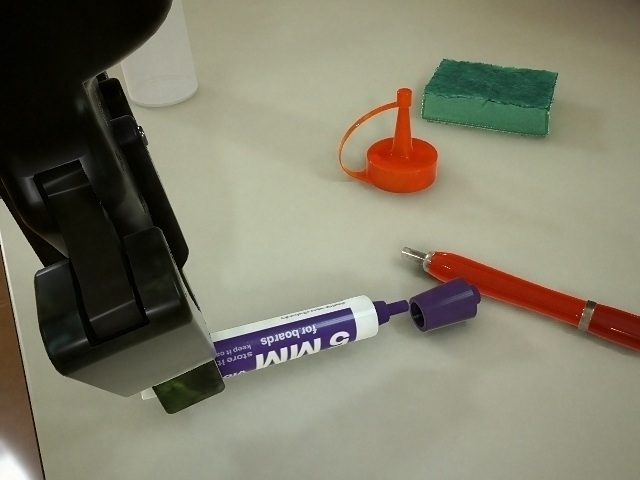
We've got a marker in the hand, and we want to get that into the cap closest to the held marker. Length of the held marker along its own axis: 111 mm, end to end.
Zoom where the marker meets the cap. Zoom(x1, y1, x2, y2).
zoom(340, 240, 440, 340)
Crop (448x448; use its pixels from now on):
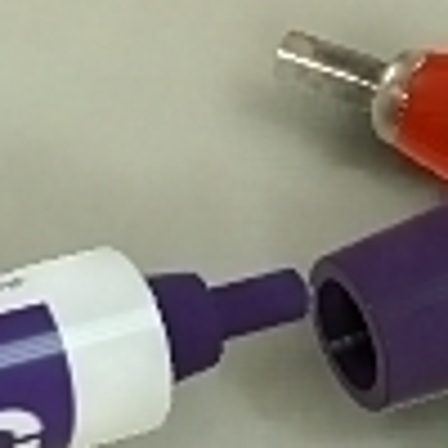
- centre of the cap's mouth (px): (346,335)
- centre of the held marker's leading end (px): (313,288)
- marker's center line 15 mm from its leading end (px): (170,326)
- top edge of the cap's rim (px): (325,279)
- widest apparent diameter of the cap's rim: 119 px
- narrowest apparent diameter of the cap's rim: 44 px
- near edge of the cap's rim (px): (368,328)
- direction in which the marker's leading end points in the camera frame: [0.92, -0.20, 0.34]
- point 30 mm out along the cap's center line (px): (60,438)
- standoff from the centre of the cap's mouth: 3.8 mm
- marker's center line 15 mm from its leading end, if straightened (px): (168,339)
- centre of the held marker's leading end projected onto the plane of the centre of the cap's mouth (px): (349,275)
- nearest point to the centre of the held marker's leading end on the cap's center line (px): (311,348)
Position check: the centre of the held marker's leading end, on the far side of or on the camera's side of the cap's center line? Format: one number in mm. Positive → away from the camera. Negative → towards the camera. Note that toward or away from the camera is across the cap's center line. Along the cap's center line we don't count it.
-5.8
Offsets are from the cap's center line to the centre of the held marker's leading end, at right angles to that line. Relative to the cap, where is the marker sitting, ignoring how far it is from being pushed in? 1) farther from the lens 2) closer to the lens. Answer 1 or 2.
2
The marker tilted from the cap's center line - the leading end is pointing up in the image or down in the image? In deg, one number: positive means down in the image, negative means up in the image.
4
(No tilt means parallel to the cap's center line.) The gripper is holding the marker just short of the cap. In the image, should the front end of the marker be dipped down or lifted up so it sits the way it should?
up
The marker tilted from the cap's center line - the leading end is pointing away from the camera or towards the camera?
away
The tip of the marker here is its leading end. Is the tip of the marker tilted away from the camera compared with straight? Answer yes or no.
yes
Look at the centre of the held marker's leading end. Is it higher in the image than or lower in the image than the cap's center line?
higher
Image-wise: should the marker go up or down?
Down
